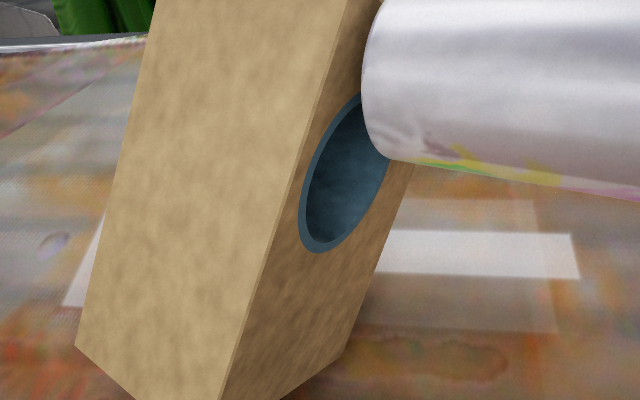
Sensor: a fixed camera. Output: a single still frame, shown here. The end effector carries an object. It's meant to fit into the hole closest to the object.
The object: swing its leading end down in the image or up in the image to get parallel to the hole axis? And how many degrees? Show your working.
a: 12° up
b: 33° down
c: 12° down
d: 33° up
Leading end at (402, 75)
30 mm back along its center line: (532, 83)
If it were straight, that would be at (525, 114)
The difference has a component of 29.3 px up in the image
At about 4.91 px/mm, that's 29.3 / 4.91 = 6.0 mm
Its rear end leans asin(6.0 / 30) = 12° that way, so its leading end points down in the image
Final answer: a
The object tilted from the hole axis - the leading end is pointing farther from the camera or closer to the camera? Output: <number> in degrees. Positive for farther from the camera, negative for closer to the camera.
6
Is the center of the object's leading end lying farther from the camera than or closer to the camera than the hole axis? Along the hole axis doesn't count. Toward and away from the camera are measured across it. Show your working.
Leading end at (402, 75), hole at (352, 172)
Gap along the axis ≈ 6.5 mm
Pushed straight in, it lands at (379, 67)
Its miss has a component of 12.3 px closer to the camera
Scale that way ≈ 1.61 px/mm
Offset = 12.3 / 1.61 = 7.6 mm
Final answer: closer
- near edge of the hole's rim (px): (315, 167)
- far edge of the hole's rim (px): (380, 176)
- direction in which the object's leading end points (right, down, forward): [-0.81, -0.20, 0.55]
